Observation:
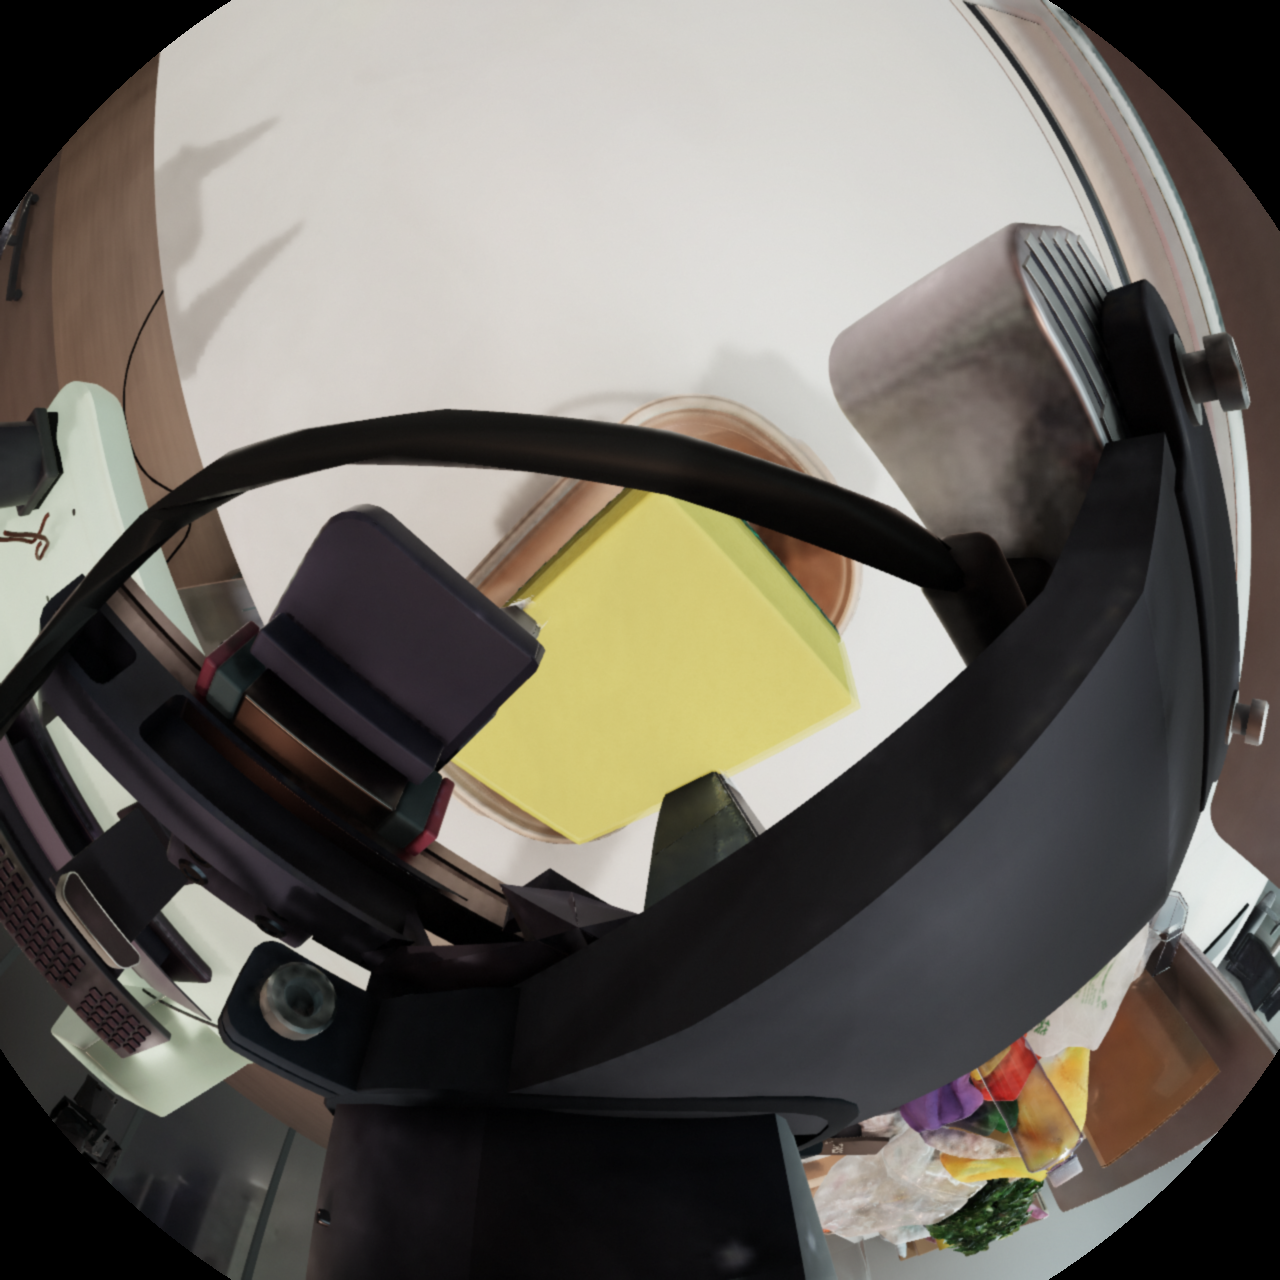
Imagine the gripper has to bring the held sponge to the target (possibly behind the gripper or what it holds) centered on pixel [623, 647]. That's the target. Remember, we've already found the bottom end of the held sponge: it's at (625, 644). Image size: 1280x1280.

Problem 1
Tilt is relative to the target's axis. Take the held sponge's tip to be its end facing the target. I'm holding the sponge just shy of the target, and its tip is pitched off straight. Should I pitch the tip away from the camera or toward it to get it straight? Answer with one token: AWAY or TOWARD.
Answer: AWAY

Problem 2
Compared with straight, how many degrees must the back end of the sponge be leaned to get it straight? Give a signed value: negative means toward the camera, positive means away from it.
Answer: -19°

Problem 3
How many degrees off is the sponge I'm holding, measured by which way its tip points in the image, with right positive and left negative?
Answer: 11°

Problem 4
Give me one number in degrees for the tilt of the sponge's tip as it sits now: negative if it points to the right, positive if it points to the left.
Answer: -11°

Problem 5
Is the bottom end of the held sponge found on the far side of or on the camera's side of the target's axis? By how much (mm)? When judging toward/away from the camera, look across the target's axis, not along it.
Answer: Camera's side, 10.6 mm

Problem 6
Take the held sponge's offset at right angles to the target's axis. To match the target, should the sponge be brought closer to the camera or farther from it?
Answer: Farther

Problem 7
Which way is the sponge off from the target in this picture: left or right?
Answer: right

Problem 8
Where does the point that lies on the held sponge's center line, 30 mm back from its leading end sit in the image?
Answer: (606, 715)

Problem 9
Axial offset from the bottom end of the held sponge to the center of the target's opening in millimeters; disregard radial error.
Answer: 29.2 mm

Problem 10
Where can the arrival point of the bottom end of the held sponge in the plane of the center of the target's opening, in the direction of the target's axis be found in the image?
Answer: (623, 619)

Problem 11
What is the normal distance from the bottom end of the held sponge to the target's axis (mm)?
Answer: 10.6 mm
